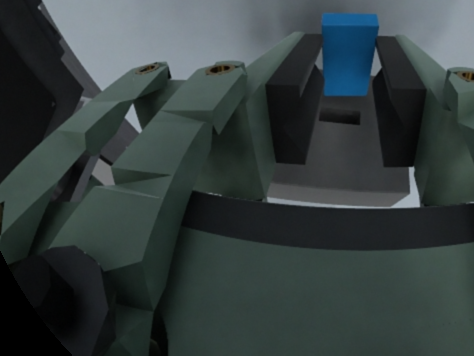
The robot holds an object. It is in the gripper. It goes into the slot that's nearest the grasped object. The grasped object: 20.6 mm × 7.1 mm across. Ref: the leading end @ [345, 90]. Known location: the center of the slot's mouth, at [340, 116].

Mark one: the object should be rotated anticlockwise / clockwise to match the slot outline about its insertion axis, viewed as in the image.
clockwise
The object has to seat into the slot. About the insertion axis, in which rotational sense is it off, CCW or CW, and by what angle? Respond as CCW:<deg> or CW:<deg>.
CCW:4
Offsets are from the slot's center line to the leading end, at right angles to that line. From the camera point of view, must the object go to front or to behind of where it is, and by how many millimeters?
To front, 3.7 mm
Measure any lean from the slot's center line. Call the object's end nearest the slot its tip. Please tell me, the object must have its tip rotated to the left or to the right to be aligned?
To the left.
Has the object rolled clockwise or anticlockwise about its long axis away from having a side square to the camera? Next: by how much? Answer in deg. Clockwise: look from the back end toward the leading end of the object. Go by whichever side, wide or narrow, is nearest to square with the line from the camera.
Anticlockwise, 5°
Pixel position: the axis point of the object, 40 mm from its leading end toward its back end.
[349, 27]
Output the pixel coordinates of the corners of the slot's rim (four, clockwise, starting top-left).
[320, 106], [360, 111], [360, 125], [318, 120]
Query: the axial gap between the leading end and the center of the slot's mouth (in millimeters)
19.0 mm
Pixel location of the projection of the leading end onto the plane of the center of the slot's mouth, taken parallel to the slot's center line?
[340, 110]
